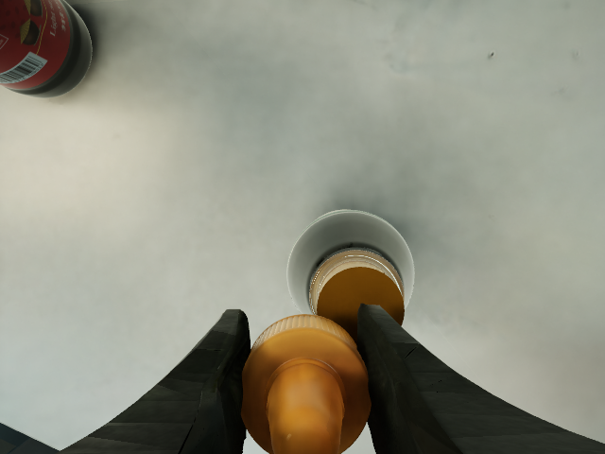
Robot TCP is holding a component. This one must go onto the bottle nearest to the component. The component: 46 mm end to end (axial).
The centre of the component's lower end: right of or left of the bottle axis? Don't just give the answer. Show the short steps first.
Leading end at [304, 372], bottle at [360, 310]
Gap along the axis ≈ 13.3 mm
Pushed straight on, it lands at [307, 356]
Its miss has a component of 54.3 px left
Scale that way ≈ 3.45 px/mm
Offset = 54.3 / 3.45 = 15.7 mm
Answer: left

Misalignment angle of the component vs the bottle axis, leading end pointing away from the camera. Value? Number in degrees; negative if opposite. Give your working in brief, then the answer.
If it were straight, the component would be seen about 21° from end-on
It's seen about 15° from end-on
Its rear end leans 21 - 15 = 6° closer to the camera, so its leading end points farther from the camera
Answer: +6

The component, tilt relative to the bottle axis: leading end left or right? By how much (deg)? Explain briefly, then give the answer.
Leading end at [304, 372]
30 mm back along its center line: [305, 414]
If it were straight, that would be at [295, 429]
The difference has a component of 9.9 px right
At about 5.09 px/mm, that's 9.9 / 5.09 = 1.9 mm
Its rear end leans asin(1.9 / 30) = 4° that way, so its leading end points left
Answer: 4 degrees left

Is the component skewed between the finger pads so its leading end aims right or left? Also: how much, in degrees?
1 degree right

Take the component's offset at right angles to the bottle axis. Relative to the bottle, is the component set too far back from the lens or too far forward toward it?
Too far back from the lens, 13.3 mm.

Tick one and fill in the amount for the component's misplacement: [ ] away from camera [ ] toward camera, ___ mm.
Away from camera, 13.3 mm

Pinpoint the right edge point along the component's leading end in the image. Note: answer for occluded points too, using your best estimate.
[363, 371]

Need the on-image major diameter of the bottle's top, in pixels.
89

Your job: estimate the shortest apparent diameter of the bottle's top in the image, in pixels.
85

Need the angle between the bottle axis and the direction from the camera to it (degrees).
14

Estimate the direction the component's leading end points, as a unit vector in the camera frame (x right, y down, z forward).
[0.00, 0.05, 1.00]

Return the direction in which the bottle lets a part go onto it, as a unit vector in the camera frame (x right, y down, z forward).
[0.06, -0.05, 1.00]

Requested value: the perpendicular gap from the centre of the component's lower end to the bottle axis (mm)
20.6
